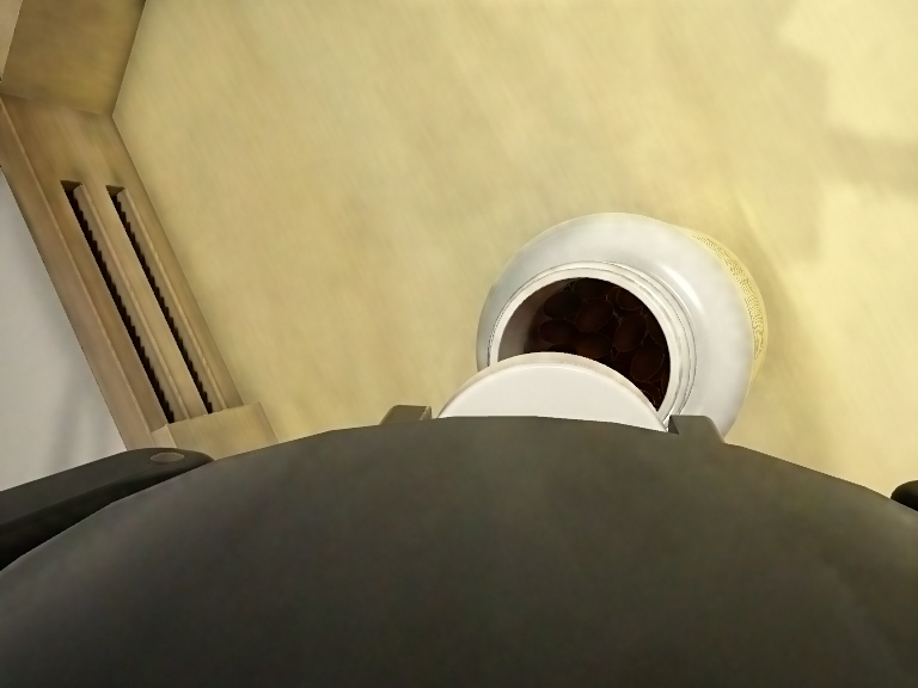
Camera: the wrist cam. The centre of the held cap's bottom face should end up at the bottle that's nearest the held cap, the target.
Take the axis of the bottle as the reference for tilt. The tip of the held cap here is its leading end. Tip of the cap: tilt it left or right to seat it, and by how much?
Right by 13°
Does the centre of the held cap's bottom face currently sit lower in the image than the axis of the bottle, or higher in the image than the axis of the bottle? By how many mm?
Lower, 16 mm
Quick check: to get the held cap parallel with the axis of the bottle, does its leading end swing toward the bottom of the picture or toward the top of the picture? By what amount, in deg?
Down, 2°
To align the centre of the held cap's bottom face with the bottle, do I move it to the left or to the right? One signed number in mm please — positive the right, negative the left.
1
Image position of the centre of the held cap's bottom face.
[548, 475]
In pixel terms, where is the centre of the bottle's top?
[581, 365]
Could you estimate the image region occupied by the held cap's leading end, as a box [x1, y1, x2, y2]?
[423, 351, 675, 597]
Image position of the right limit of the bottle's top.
[680, 368]
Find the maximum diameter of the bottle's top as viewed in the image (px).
196 px
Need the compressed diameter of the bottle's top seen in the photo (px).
189 px
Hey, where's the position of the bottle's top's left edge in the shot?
[487, 362]
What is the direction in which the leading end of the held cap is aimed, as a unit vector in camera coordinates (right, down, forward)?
[0.10, -0.12, 0.99]
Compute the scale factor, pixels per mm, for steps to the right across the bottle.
5.5
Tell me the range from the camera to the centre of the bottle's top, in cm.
19.6 cm
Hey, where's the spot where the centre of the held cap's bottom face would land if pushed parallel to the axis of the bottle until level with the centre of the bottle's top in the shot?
[577, 452]
